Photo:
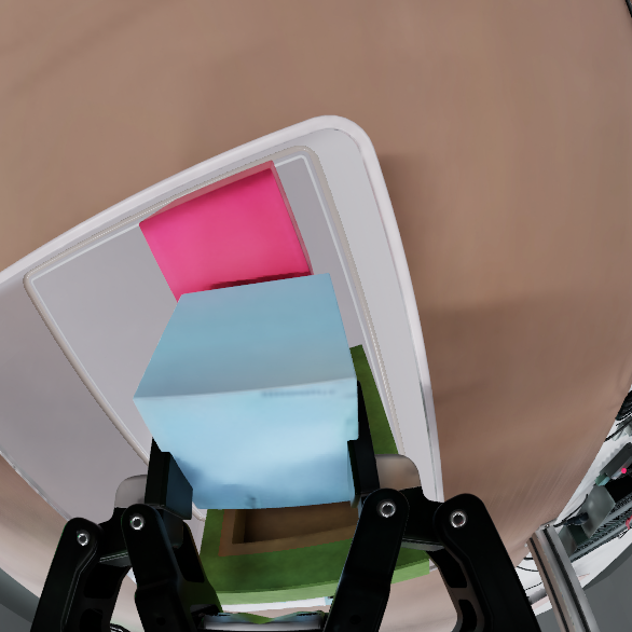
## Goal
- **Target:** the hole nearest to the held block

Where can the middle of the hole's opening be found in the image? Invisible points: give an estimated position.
(296, 481)
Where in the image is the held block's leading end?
(277, 445)
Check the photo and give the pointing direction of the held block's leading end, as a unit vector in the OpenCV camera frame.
[0.18, 0.88, 0.44]
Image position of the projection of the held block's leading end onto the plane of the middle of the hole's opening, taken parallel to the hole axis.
(299, 487)
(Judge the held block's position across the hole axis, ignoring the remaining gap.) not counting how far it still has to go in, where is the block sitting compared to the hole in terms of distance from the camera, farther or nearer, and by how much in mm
nearer, 4 mm
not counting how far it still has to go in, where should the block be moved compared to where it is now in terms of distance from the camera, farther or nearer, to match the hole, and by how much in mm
farther, 4 mm
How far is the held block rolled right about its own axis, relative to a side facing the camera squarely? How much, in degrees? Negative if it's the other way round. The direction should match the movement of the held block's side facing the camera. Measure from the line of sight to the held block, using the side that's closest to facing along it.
-12.3
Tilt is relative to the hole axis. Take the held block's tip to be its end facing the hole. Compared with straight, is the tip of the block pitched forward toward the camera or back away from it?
The tip is pitched back away from the camera.
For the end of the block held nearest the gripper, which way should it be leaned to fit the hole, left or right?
left
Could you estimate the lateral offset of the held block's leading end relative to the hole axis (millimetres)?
4
